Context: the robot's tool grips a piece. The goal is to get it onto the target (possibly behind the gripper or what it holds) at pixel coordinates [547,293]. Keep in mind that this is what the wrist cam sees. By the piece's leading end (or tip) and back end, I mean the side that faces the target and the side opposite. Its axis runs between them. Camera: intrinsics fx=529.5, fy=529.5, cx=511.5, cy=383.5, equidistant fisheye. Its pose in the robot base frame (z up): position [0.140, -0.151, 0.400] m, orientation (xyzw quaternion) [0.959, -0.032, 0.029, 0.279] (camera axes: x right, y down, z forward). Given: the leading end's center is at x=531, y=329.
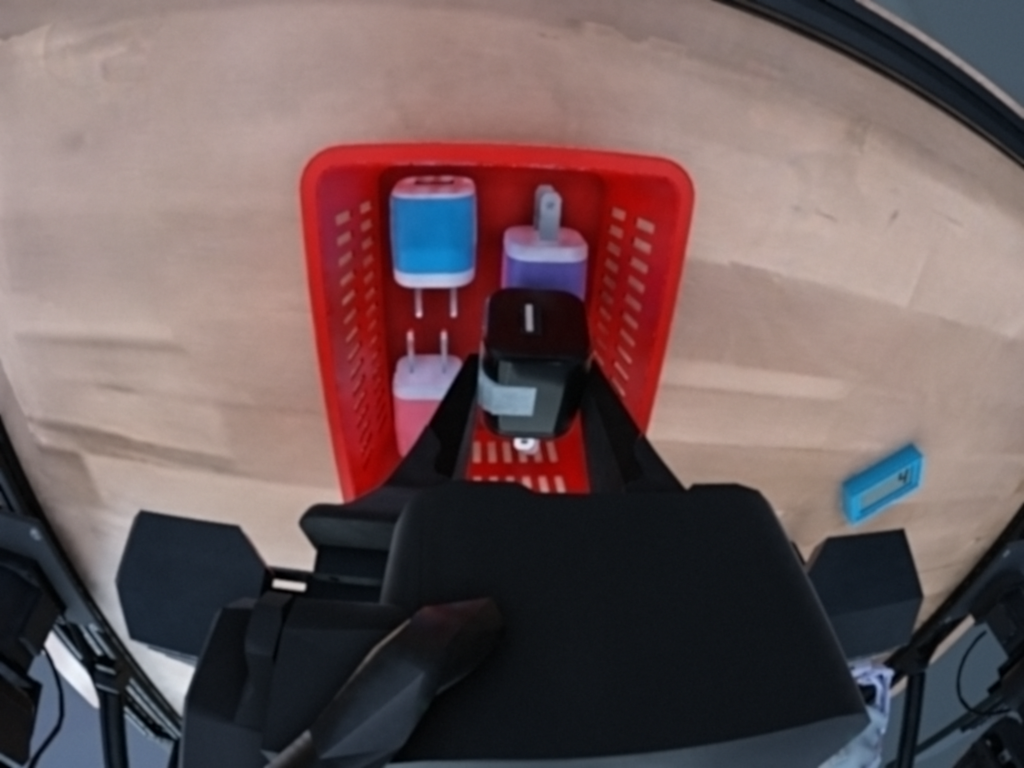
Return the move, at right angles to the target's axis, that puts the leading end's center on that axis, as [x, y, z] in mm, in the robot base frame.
[6.5, 9.6, 0.0]
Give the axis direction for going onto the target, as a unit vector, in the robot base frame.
[0.00, 0.00, -1.00]
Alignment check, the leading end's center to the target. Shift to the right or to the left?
right
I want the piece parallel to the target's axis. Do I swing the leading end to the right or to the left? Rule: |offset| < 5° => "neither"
left
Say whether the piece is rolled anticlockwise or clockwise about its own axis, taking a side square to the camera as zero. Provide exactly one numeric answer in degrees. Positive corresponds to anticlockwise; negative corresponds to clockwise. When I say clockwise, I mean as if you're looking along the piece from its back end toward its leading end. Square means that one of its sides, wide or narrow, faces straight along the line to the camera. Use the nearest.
-6
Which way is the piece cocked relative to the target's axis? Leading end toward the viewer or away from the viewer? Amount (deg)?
toward, 14°
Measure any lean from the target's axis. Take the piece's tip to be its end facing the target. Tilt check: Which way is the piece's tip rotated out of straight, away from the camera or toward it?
The tip is rotated 14° toward the camera.
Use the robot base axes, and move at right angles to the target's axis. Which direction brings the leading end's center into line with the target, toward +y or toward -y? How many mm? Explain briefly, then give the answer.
Move to the right ≈ 8.6 mm, along [0.97, 0.23, 0.00]
Move away from the viewer ≈ -7.9 mm, along [0.23, -0.97, 0.00]
y: 8.6 × 0.23 + -7.9 × -0.97 = 9.6 mm
Answer: +y, 9.6 mm
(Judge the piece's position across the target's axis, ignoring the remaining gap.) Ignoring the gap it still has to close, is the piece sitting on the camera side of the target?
No
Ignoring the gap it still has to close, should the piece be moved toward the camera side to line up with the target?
Yes
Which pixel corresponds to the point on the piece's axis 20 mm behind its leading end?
x=532, y=373
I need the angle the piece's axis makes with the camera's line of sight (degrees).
42°
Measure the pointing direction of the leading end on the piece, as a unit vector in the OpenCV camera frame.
[0.00, -0.75, 0.66]
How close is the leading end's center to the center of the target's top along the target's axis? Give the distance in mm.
6.5 mm
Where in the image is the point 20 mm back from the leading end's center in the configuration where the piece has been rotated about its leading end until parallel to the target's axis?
x=538, y=359
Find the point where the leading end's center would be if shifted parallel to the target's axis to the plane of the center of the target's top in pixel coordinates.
x=529, y=321
